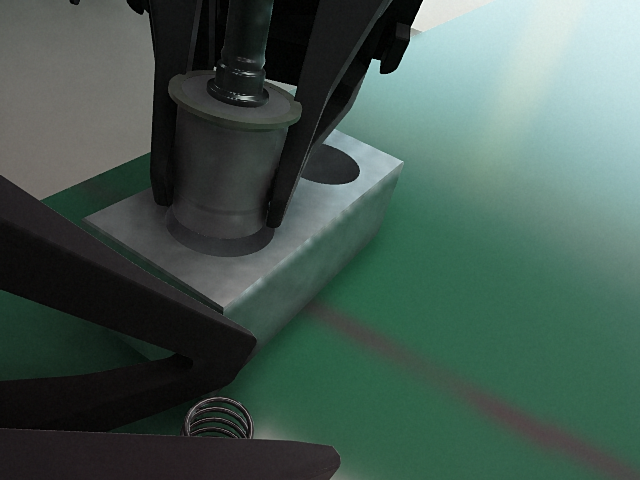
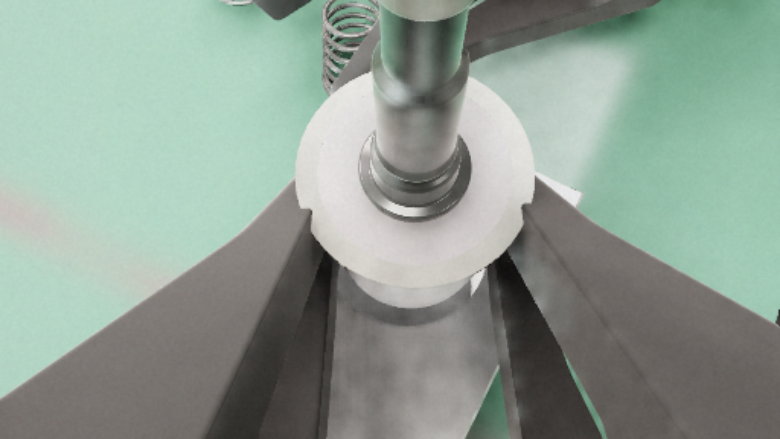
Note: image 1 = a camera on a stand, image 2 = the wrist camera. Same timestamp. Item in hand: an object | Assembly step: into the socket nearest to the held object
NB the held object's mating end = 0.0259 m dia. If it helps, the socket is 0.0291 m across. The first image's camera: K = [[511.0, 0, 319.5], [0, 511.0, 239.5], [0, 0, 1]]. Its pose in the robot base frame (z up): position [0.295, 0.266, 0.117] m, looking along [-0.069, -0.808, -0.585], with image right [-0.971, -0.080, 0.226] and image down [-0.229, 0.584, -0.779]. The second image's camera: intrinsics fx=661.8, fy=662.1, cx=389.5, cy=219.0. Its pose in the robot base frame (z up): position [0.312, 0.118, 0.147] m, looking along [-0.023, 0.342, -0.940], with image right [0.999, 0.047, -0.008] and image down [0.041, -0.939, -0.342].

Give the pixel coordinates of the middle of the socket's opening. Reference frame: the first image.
(221, 221)
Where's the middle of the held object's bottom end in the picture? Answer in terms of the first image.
(219, 212)
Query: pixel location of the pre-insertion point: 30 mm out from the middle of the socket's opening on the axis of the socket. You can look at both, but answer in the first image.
(235, 120)
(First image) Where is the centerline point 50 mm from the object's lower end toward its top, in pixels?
(249, 16)
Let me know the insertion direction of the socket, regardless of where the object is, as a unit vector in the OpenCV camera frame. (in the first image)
[-0.23, 0.78, 0.59]
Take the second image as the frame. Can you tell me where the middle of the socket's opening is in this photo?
(406, 245)
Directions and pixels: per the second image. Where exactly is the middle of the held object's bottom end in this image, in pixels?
(410, 239)
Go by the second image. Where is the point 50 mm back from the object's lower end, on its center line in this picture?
(418, 106)
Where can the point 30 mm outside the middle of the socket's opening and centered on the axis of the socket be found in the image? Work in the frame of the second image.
(409, 178)
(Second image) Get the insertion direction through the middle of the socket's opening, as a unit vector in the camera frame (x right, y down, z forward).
[0.01, 0.34, 0.94]
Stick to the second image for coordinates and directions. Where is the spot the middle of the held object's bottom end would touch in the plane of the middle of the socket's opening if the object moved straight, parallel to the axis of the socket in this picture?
(410, 244)
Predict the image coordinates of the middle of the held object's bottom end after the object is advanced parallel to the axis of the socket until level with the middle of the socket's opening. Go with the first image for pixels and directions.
(218, 221)
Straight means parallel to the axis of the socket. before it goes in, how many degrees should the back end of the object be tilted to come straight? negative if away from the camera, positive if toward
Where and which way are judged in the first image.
+2°
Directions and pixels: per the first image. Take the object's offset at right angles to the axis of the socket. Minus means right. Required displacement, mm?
-1 mm
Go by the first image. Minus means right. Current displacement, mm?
1 mm
